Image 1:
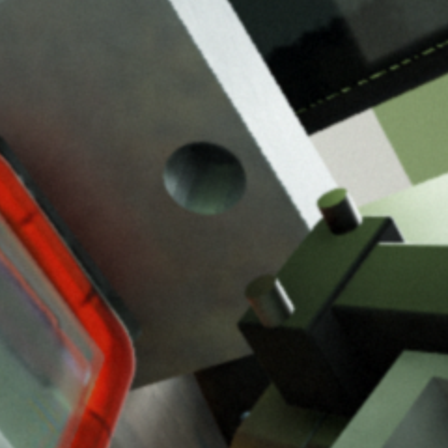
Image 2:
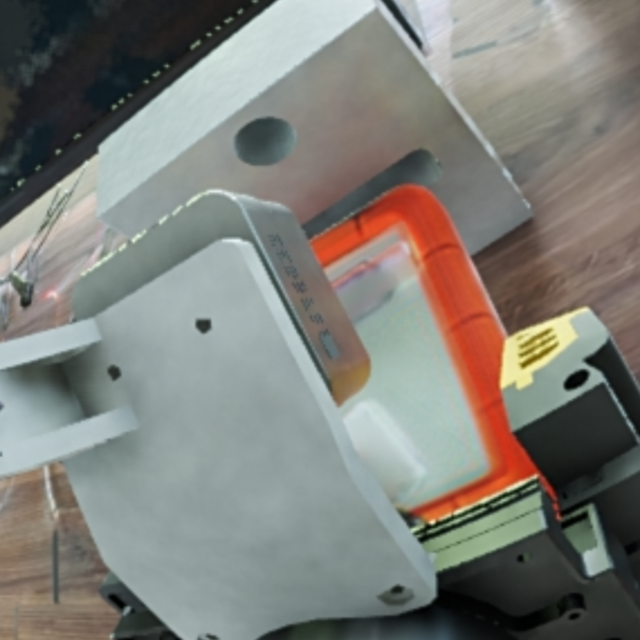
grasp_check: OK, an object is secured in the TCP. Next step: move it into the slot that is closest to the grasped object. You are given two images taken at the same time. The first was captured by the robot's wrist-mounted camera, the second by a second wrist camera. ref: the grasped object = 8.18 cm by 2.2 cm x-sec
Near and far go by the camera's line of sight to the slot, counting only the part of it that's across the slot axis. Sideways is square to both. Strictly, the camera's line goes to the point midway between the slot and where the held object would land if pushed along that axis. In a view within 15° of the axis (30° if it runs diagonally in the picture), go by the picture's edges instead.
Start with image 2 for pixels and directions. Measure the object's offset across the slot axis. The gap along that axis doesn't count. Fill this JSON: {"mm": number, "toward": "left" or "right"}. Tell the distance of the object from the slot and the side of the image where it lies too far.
{"mm": 7, "toward": "left"}
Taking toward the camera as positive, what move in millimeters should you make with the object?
-6 mm
